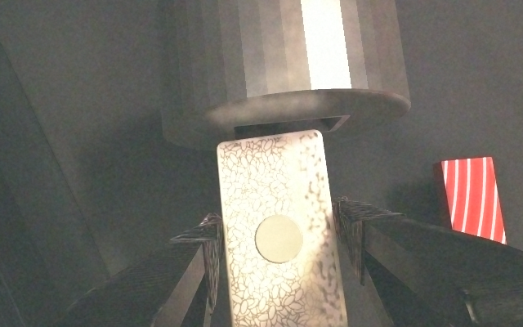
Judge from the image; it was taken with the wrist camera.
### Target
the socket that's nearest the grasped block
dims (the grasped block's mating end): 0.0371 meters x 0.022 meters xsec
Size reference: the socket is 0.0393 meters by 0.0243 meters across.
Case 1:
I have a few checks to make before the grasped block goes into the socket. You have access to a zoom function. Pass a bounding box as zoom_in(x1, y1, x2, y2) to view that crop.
zoom_in(110, 7, 430, 327)
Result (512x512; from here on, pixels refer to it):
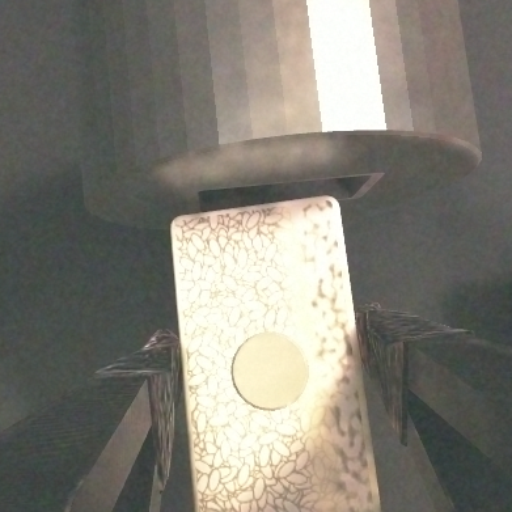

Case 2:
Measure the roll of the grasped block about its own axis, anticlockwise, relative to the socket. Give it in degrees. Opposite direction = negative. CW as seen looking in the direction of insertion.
9

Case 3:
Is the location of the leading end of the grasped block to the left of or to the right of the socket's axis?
Left

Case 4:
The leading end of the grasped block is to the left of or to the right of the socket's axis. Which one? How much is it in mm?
6.1 mm left

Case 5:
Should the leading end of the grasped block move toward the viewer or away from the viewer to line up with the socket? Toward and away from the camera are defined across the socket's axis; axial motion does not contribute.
Away

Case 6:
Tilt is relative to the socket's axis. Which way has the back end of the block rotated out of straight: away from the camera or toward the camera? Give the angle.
Toward the camera, 5°

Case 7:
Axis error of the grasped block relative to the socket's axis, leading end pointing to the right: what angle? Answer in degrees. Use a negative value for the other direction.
0

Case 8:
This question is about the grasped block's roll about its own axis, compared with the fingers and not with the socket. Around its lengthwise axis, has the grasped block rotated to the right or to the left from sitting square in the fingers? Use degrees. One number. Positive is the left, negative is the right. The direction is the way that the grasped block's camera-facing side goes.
8
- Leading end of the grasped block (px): (257, 216)
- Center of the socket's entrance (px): (280, 194)
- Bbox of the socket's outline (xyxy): [197, 174, 373, 212]
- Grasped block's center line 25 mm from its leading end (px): (269, 324)
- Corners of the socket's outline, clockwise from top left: (197, 191), (373, 174), (351, 197), (200, 212)
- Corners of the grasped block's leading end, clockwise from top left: (169, 215), (336, 192), (335, 217), (190, 237)
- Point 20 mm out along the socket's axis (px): (290, 277)
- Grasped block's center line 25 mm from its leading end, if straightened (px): (268, 324)
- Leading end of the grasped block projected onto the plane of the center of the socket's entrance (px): (254, 192)
